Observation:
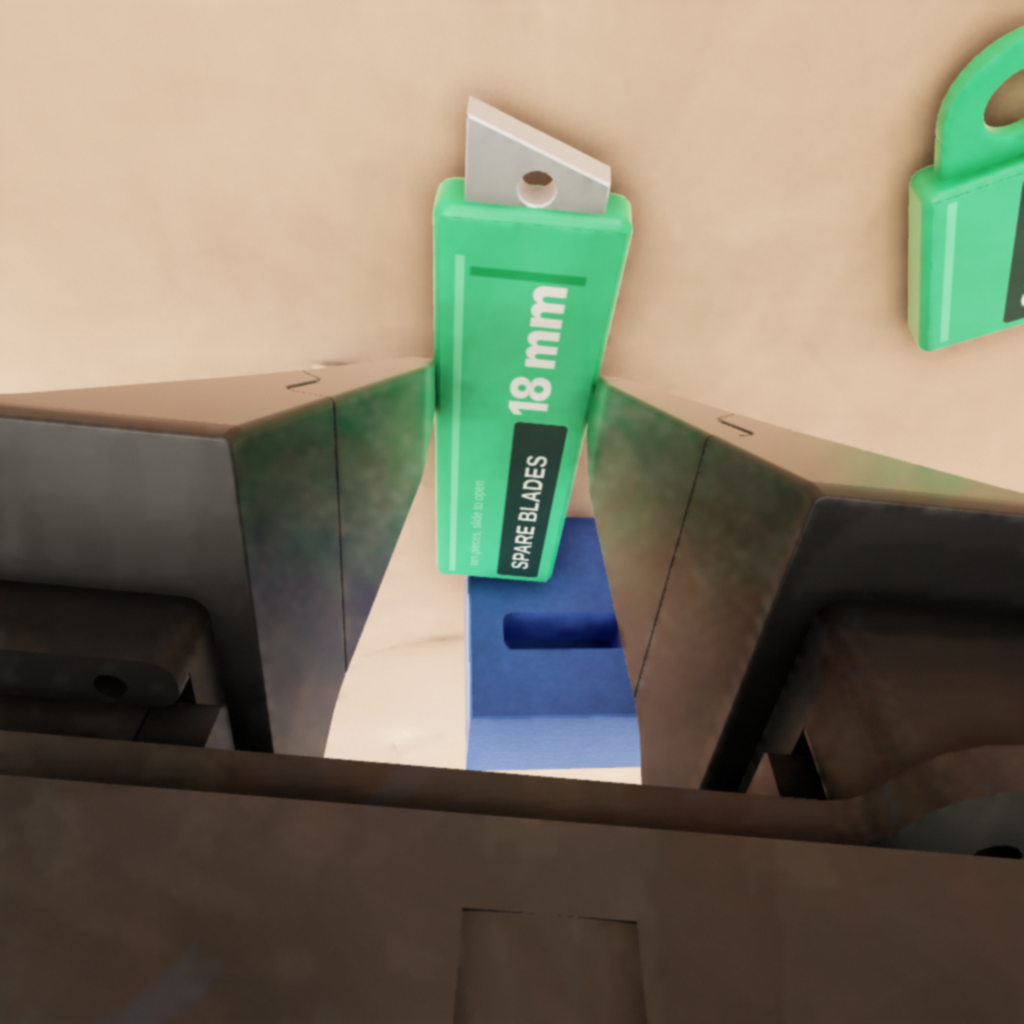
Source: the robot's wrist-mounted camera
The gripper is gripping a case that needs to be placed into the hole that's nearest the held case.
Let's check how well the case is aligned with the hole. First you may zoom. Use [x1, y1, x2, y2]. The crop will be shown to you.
[340, 190, 940, 790]
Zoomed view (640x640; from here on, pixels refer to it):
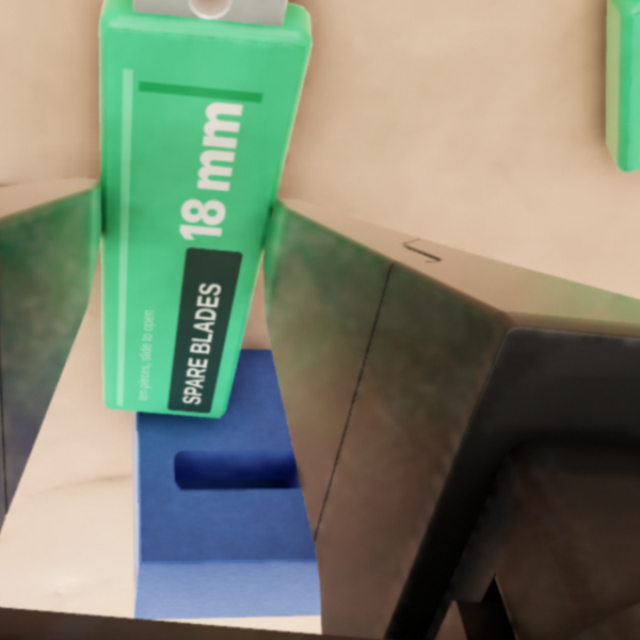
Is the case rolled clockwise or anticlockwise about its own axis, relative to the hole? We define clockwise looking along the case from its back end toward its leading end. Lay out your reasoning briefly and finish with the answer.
Across its leading end, its midline runs from [104, 396] to [224, 406]
Matched to the hole, that would run from [104, 401] to [224, 401]
So it's rolled about 6° clockwise
So: clockwise
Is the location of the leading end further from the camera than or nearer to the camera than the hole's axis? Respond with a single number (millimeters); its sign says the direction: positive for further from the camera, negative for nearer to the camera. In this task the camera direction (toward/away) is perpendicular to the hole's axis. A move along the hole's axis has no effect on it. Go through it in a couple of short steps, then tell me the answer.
Leading end at [164, 401], hole at [239, 469]
Gap along the axis ≈ 1.1 mm
Pushed straight in, it lands at [164, 403]
Its miss has a component of 49.9 px further from the camera
Scale that way ≈ 4.19 px/mm
Offset = 49.9 / 4.19 = 11.9 mm
So: 11.9
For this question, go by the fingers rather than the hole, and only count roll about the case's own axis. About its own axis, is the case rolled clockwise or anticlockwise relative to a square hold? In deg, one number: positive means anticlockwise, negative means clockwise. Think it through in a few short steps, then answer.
Across its leading end, its midline runs from [104, 396] to [224, 406]
Square in the fingers, that would run from [104, 395] to [224, 406]
So it's rolled about 0°
So: 0
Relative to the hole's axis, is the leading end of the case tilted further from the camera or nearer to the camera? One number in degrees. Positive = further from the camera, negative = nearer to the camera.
0
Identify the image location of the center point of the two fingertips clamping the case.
[195, 213]
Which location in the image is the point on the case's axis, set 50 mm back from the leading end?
[182, 243]
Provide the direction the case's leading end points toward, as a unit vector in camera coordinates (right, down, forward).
[-0.08, 0.57, 0.82]
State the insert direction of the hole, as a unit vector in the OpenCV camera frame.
[-0.08, 0.58, 0.81]
